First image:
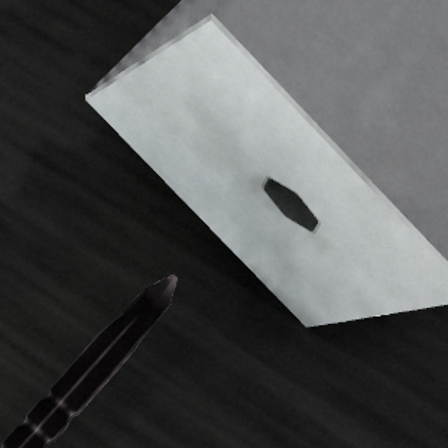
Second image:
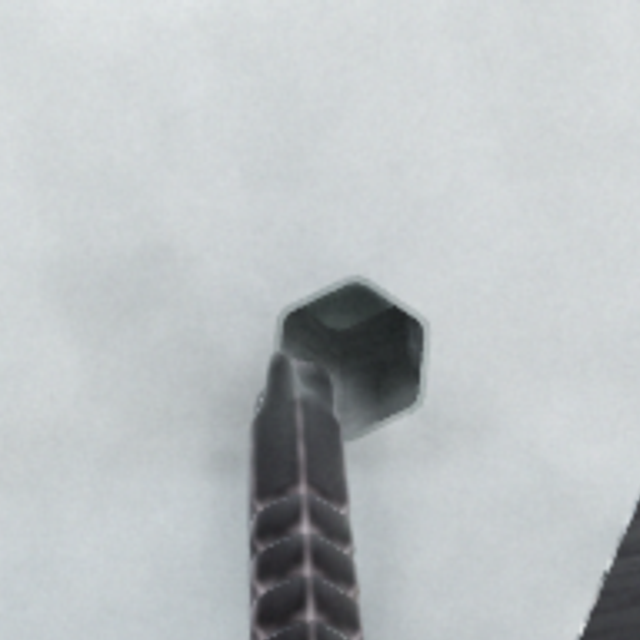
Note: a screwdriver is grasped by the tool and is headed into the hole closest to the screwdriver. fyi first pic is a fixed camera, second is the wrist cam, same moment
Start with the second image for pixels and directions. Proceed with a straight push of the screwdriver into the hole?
No. Tilt the screwdriver's back end 4° toward the viewer, pivoting on its leading end. Shift the screwdriver 4 mm to the right and 7 mm away from the viewer. Then guide it straight in.
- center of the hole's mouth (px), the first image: (290, 204)
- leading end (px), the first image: (175, 276)
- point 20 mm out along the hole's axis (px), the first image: (206, 296)
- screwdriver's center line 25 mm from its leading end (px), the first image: (63, 402)
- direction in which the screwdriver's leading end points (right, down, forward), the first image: [0.64, -0.72, 0.28]
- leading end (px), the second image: (290, 364)
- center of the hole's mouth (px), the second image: (351, 359)
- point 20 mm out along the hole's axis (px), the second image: (358, 448)
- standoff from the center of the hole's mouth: 23 mm
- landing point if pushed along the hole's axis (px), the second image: (290, 272)
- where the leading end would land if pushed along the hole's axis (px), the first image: (273, 172)

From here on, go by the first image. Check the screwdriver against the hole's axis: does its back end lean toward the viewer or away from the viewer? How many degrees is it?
away, 4°

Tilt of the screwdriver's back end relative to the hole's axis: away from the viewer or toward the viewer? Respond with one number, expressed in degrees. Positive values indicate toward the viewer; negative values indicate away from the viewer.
-4

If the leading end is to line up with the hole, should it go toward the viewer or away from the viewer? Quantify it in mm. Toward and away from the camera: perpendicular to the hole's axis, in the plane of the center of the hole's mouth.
away, 6 mm

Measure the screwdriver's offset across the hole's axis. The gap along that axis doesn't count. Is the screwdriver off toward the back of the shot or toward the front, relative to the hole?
Toward the front
